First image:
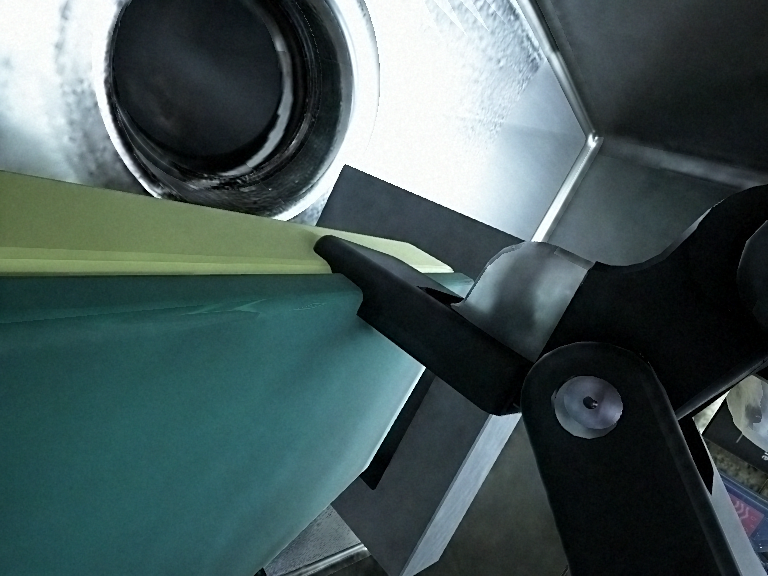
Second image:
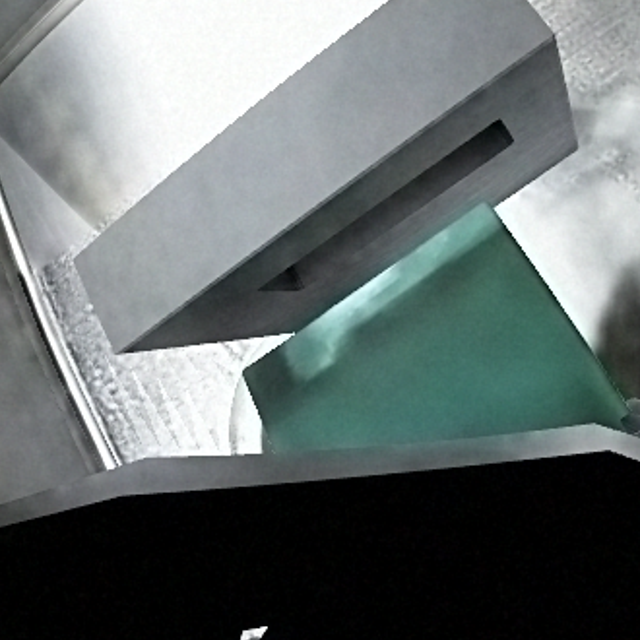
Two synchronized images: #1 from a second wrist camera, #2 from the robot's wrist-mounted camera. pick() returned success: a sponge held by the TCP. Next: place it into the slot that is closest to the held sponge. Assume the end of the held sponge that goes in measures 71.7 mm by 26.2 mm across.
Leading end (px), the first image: (387,356)
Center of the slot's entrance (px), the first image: (393,384)
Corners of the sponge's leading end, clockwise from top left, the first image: (406,240), (477,281), (368,467), (310,421)
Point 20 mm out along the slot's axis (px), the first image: (357,384)
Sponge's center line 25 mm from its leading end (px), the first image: (352,373)
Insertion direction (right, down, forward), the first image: [0.60, 0.17, 0.78]
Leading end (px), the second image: (378,303)
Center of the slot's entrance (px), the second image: (389,214)
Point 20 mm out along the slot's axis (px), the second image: (431,282)
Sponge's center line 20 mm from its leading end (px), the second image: (415,370)
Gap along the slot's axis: 17.9 mm
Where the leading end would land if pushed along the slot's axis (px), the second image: (342,242)
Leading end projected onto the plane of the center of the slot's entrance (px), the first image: (416,359)
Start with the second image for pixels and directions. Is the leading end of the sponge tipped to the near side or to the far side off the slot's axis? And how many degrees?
Far side, 19°
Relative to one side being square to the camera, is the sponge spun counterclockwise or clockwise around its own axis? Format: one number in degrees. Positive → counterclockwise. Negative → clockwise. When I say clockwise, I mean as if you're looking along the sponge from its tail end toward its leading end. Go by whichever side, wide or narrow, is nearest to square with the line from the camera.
14
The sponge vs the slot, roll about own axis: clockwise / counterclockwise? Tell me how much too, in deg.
Clockwise, 3°
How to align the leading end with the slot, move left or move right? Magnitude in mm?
Right, 13.6 mm
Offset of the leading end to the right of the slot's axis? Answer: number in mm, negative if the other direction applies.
-13.6
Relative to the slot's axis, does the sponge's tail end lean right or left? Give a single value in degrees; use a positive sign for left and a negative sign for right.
1
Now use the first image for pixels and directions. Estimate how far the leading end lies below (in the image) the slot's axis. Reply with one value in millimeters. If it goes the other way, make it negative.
-9.2
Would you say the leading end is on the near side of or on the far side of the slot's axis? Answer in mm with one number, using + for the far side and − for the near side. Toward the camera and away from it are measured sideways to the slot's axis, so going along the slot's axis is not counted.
-10.0
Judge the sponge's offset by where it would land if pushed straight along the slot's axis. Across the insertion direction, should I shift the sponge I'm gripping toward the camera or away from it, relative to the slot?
I should shift it away from the camera.
